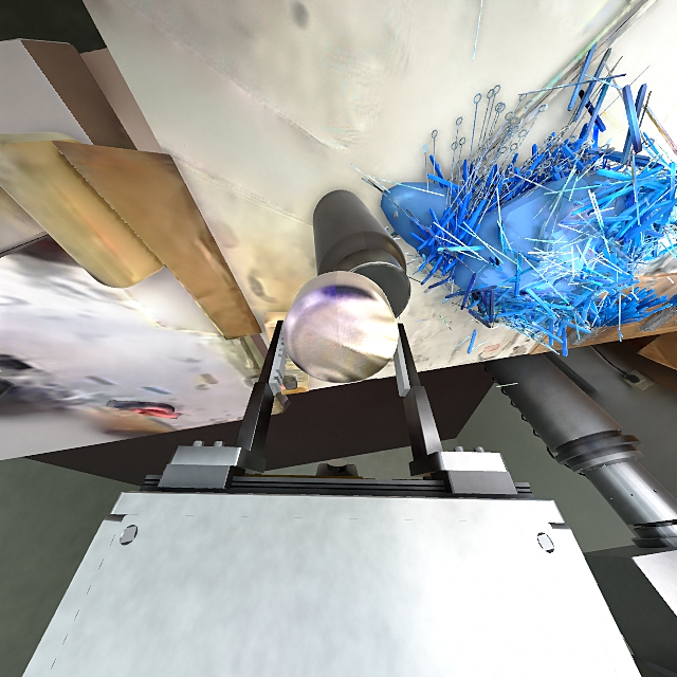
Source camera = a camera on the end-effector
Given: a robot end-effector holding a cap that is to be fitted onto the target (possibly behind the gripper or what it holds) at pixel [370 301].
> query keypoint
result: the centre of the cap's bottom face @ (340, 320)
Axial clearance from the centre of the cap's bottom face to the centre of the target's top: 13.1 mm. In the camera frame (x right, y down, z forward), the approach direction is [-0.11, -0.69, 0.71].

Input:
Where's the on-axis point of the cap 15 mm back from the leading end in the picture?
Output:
(340, 332)
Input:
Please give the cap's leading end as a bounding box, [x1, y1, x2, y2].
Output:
[291, 271, 391, 358]
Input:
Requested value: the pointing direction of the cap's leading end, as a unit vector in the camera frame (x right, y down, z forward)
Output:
[0.03, -0.57, 0.82]
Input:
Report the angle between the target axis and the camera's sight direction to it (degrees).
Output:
37
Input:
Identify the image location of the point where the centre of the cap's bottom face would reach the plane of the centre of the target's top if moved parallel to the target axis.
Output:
(338, 309)
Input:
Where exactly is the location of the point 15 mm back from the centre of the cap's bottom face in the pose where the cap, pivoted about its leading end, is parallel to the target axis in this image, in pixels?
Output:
(343, 335)
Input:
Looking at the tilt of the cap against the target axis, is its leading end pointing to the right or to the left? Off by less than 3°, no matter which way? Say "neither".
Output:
right
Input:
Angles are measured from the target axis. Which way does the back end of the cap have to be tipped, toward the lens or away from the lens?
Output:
Away from the lens
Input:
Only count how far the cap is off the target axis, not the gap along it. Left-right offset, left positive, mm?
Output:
24.0 mm
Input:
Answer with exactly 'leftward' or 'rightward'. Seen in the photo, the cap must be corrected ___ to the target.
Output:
rightward
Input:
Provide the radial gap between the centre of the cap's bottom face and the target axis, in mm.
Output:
24.1
